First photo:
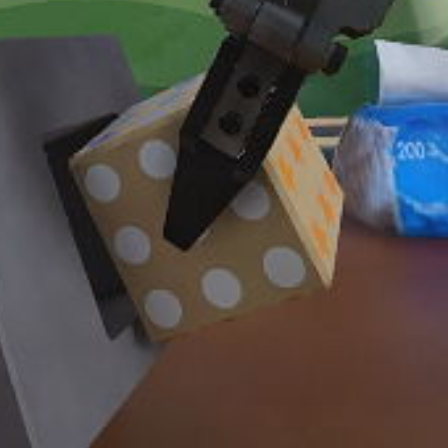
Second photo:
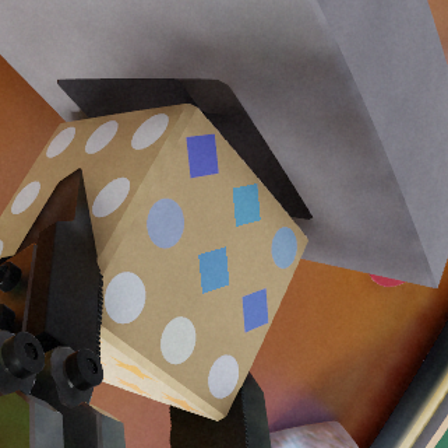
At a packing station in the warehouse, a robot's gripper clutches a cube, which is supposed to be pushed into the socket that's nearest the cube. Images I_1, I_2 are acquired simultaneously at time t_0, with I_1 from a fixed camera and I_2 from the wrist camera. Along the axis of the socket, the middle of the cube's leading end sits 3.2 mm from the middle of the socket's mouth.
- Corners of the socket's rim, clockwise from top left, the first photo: (38, 135), (117, 111), (178, 273), (110, 344)
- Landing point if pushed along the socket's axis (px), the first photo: (129, 215)
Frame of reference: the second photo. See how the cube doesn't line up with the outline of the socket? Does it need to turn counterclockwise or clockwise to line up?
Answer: clockwise
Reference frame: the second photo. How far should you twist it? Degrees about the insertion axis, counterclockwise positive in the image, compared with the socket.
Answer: -10.0
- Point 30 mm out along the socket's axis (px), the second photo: (131, 250)
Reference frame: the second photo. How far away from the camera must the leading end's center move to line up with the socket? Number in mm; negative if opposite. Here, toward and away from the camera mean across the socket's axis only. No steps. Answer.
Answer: -8.6
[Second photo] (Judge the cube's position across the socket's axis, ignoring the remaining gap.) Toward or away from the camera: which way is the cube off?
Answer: Away from the camera
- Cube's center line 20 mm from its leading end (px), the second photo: (149, 239)
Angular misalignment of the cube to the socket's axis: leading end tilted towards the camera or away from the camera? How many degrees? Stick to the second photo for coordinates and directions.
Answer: 2.8° away
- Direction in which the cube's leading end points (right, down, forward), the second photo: [0.45, -0.84, 0.30]
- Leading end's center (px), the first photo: (138, 212)
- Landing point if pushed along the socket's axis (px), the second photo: (188, 165)
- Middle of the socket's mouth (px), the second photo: (185, 148)
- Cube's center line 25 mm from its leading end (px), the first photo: (208, 183)
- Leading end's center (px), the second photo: (183, 175)
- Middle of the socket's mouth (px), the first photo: (114, 209)
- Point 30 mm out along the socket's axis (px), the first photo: (203, 175)
